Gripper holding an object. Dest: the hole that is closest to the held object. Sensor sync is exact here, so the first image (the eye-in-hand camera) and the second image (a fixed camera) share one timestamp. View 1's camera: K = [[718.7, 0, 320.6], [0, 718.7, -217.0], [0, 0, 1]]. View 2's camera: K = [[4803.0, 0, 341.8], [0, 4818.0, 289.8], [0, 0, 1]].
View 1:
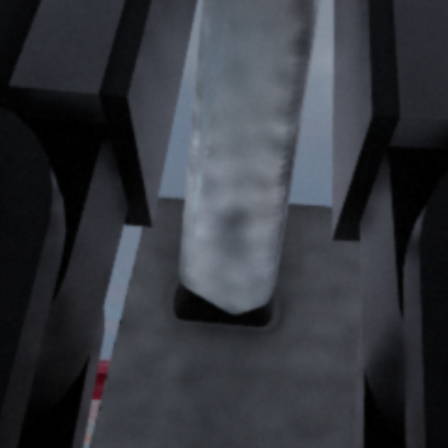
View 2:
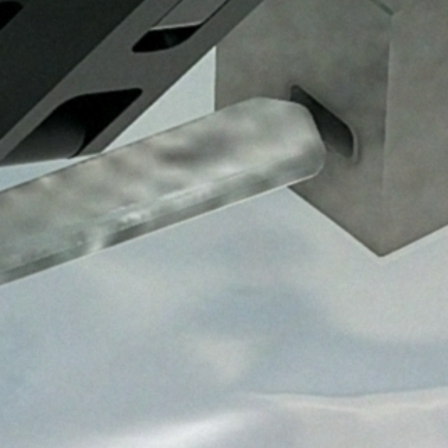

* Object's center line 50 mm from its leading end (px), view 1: (249, 92)
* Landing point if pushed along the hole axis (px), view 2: (320, 120)

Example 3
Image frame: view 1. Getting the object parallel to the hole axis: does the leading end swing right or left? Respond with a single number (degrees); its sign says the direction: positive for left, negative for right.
0
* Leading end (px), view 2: (312, 124)
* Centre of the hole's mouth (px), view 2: (321, 121)
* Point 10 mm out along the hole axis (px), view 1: (228, 264)
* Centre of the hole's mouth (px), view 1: (224, 302)
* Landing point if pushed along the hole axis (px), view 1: (226, 302)

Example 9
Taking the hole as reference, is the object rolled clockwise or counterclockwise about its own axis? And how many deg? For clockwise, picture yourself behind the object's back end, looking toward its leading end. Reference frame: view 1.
Clockwise, 15°

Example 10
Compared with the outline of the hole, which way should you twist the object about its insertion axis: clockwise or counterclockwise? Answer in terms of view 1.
Twist it counterclockwise.
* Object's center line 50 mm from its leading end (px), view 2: (55, 218)
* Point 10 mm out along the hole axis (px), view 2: (271, 143)
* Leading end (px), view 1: (227, 296)

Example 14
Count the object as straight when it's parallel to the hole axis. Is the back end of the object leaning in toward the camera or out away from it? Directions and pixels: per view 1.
toward

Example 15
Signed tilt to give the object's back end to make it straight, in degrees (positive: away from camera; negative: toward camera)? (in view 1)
+4°
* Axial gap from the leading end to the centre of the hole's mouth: 1.6 mm
